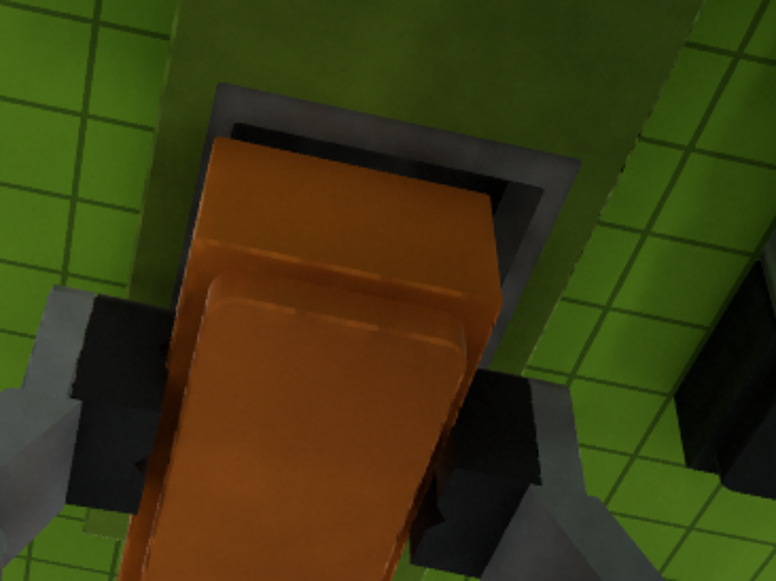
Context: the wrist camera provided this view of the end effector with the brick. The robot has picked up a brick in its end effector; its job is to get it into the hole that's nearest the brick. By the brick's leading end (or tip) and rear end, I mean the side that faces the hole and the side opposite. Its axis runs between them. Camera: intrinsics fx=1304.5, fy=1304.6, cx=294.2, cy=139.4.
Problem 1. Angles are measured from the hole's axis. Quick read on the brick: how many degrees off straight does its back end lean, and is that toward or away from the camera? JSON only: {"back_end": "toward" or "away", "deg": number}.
{"back_end": "toward", "deg": 6.3}

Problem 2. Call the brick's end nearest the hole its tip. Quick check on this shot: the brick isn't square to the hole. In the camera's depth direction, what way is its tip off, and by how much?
Away from the camera, 6.3°

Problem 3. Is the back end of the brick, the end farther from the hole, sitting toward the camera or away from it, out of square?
Toward the camera

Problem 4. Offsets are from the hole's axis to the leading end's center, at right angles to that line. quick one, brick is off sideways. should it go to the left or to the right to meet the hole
to the right

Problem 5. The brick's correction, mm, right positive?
3.8 mm

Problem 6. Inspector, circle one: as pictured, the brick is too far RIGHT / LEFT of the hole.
Left

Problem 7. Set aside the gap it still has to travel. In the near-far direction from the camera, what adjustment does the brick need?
Move it farther from the camera.
